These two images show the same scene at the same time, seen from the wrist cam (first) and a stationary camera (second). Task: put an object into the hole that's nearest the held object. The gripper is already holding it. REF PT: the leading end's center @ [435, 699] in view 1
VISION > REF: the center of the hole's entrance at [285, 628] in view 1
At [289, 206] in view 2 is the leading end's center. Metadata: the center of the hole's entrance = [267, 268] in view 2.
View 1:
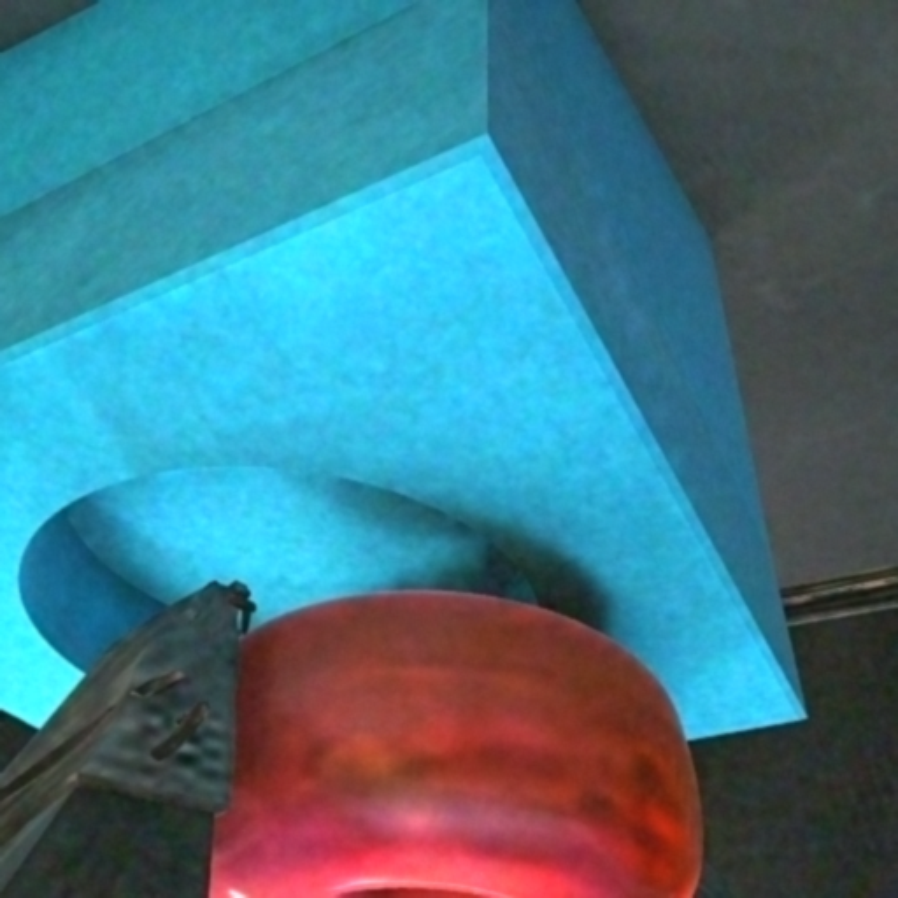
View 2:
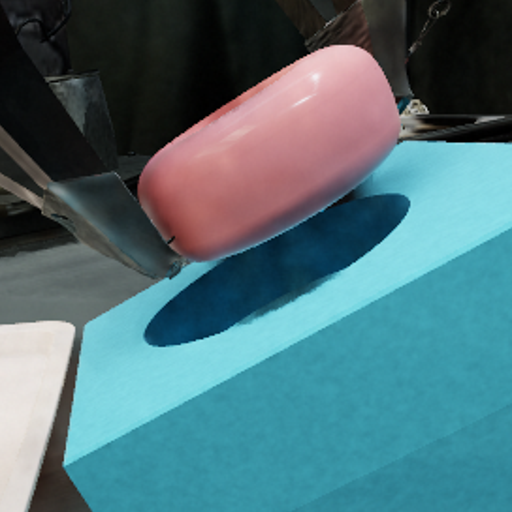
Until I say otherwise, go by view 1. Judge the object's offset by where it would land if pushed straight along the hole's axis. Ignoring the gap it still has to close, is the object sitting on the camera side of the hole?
No
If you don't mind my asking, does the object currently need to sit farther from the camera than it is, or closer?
closer
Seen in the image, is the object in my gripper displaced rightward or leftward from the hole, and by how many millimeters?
Rightward, 18.9 mm
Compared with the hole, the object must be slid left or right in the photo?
Left
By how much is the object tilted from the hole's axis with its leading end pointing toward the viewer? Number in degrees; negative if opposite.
-1.2
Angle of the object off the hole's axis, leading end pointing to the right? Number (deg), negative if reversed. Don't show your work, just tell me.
0.9
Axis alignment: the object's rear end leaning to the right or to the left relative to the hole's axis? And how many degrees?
Left, 0.9 degrees
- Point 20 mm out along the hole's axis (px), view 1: [260, 789]
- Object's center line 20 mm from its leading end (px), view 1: [426, 870]
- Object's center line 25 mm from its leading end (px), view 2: [237, 110]
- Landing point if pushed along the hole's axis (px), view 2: [302, 232]
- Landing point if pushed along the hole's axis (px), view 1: [437, 648]
